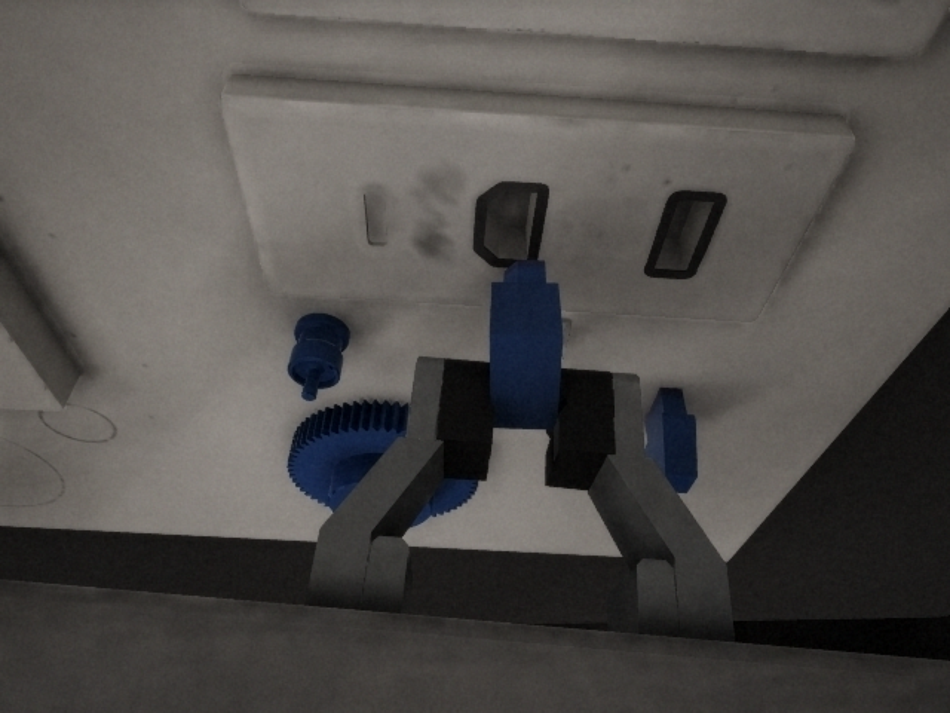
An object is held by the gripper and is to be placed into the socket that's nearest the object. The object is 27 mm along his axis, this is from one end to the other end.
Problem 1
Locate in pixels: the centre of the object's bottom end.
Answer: (523, 298)
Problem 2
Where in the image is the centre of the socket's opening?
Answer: (509, 227)
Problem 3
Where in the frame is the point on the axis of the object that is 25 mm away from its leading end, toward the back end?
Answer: (524, 377)
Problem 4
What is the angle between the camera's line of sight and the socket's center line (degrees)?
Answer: 40°
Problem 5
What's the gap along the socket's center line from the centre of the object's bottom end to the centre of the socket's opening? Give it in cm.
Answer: 1.4 cm
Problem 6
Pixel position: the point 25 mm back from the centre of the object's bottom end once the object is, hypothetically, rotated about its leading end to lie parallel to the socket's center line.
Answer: (526, 399)
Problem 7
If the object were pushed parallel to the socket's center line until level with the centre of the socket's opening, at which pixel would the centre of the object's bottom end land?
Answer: (522, 249)
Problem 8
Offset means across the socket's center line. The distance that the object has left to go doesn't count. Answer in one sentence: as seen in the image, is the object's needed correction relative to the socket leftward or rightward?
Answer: Its needed correction is leftward.
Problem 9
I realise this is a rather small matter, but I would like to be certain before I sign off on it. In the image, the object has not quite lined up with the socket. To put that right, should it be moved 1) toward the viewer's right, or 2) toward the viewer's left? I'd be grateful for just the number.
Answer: 2
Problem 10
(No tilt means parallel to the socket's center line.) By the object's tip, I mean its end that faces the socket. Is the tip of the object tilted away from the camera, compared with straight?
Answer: Yes
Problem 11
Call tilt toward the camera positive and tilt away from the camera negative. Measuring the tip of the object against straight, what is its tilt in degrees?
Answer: -13°
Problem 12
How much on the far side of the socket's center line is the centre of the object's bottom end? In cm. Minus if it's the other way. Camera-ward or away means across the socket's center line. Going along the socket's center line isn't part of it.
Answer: +0.6
